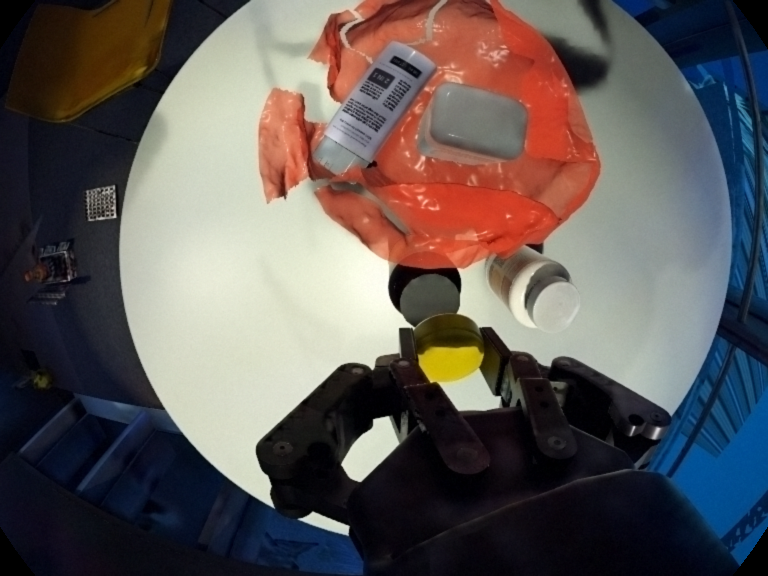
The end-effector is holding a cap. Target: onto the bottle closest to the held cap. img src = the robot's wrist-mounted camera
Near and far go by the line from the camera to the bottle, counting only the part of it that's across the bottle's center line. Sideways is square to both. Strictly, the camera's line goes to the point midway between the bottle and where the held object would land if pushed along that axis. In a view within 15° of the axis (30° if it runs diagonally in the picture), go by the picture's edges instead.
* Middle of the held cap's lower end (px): [444, 340]
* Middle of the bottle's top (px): [430, 303]
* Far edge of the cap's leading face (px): [452, 361]
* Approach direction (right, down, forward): [0.02, -0.33, 0.94]
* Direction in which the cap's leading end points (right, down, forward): [0.00, -0.60, 0.80]
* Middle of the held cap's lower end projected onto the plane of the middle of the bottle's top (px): [439, 324]
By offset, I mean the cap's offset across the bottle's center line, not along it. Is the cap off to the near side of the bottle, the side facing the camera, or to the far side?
far
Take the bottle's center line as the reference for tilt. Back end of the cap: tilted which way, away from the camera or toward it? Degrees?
Away from the camera, 17°
